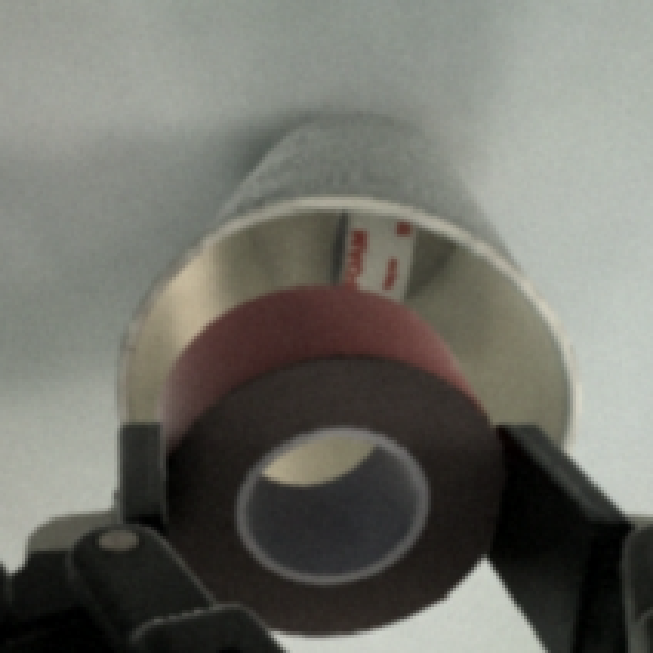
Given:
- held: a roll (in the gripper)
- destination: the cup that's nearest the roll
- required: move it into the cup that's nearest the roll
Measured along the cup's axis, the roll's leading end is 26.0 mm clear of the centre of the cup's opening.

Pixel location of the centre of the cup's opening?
(335, 411)

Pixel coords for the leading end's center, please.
(308, 424)

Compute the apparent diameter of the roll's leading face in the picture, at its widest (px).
310 px

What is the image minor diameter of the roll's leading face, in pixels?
257 px

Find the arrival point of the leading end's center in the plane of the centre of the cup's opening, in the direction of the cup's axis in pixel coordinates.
(317, 363)

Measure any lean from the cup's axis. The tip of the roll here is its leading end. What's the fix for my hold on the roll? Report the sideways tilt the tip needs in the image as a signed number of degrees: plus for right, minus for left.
12°

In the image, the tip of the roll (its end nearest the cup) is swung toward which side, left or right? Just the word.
left

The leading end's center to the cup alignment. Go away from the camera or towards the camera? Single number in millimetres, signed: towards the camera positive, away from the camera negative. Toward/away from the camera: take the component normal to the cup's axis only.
-10.2

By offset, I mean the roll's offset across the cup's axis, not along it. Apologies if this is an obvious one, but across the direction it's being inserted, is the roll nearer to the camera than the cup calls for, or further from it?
nearer
